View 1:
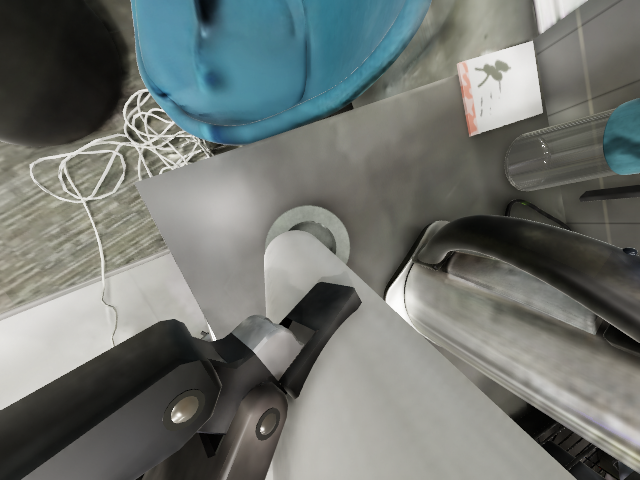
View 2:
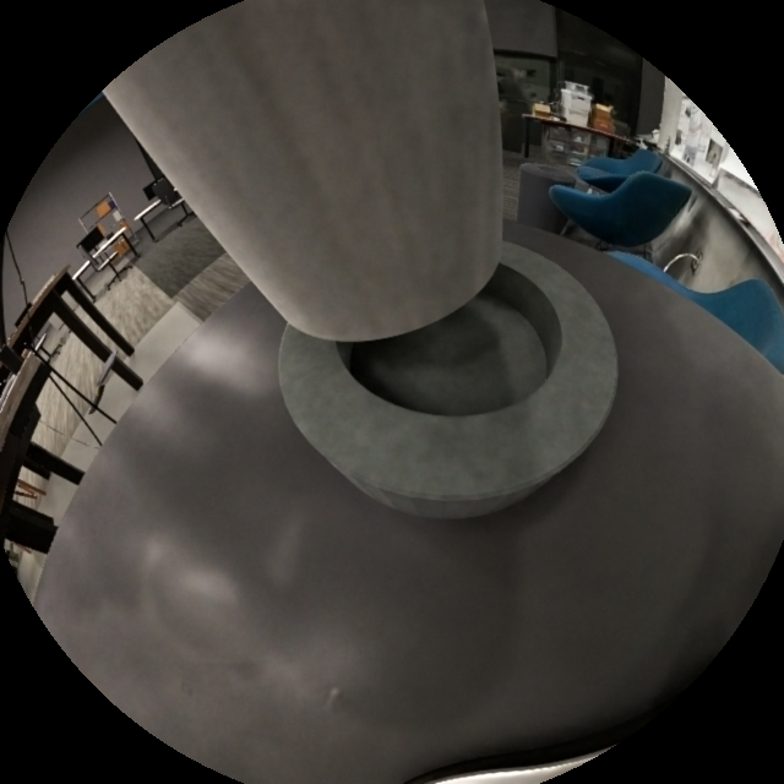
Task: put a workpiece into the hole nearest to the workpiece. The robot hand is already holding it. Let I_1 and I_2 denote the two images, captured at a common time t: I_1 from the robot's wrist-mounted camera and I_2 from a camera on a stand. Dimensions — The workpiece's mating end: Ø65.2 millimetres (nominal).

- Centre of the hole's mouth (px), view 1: (309, 248)
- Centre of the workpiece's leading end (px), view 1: (295, 259)
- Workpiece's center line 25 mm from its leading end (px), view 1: (299, 268)
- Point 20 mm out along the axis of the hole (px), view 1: (312, 251)
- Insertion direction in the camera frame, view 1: [-0.21, -0.09, 0.97]
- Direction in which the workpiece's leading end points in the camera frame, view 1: [-0.28, -0.25, 0.93]
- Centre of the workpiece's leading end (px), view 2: (379, 245)
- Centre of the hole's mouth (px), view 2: (448, 312)
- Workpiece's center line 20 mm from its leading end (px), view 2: (356, 184)
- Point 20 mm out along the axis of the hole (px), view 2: (447, 252)
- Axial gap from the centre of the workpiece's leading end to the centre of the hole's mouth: 17.6 mm
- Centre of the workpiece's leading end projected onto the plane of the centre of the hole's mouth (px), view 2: (389, 293)
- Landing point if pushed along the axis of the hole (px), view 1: (293, 256)
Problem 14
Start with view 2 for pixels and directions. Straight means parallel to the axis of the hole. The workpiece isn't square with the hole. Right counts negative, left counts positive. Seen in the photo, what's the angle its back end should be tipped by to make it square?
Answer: -5.8°
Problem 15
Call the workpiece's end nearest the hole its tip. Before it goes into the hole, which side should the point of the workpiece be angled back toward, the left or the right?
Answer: It should be angled back toward the left.
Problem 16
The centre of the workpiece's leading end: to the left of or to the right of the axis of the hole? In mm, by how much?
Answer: 16.8 mm left
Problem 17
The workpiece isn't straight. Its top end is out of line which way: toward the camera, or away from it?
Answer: toward
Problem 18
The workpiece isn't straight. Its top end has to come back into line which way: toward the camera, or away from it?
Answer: away
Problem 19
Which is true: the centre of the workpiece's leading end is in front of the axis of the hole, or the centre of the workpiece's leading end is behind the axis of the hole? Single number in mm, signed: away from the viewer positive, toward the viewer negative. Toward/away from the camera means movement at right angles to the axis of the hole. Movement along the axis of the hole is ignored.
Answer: 11.5
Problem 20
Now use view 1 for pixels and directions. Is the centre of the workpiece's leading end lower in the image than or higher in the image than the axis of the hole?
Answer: Lower
